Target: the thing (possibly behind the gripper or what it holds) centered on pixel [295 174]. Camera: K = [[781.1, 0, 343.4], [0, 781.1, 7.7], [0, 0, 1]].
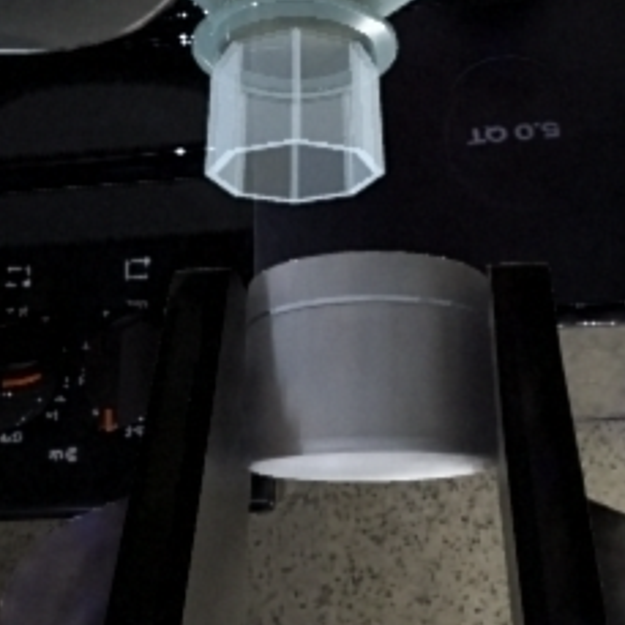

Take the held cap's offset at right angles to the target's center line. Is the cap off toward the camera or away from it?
toward

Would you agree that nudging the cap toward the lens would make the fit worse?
Yes

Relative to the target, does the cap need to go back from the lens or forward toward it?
Back from the lens, 4 mm.

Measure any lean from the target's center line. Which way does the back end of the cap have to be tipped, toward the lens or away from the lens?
Away from the lens

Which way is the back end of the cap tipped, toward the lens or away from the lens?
Toward the lens

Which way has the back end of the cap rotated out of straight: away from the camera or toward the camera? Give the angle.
Toward the camera, 4°

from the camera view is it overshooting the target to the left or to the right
to the right
